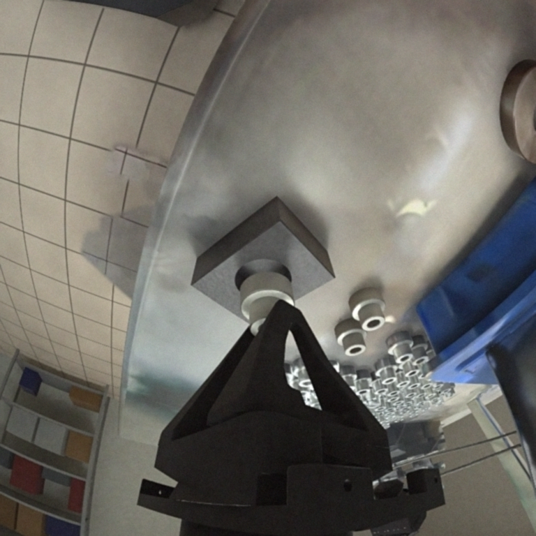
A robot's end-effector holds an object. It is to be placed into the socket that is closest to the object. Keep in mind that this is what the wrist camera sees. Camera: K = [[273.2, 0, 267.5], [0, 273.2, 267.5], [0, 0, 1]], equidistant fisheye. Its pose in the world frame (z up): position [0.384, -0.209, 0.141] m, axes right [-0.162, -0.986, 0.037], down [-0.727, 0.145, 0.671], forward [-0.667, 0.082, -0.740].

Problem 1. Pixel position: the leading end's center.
[266, 290]
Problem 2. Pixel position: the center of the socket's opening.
[263, 281]
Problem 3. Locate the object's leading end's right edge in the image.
[292, 289]
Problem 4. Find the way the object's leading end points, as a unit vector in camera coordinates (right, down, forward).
[-0.07, -0.67, 0.74]
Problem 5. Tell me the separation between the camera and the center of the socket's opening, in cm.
16.2 cm
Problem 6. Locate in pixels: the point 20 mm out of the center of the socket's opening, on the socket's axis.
[264, 307]
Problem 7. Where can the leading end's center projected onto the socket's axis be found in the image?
[263, 293]
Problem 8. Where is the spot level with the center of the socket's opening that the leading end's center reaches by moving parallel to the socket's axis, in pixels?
[265, 278]
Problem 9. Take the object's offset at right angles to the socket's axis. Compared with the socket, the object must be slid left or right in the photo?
Left
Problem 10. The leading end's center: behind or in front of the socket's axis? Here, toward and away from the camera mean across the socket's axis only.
In front
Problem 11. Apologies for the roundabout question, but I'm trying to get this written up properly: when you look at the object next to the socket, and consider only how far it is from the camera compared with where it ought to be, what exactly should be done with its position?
Move it farther from the camera
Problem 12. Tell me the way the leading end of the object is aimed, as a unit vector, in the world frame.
[0.00, 0.03, -1.00]
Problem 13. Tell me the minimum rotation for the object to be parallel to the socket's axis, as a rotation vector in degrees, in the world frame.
[-2, 0, 0]
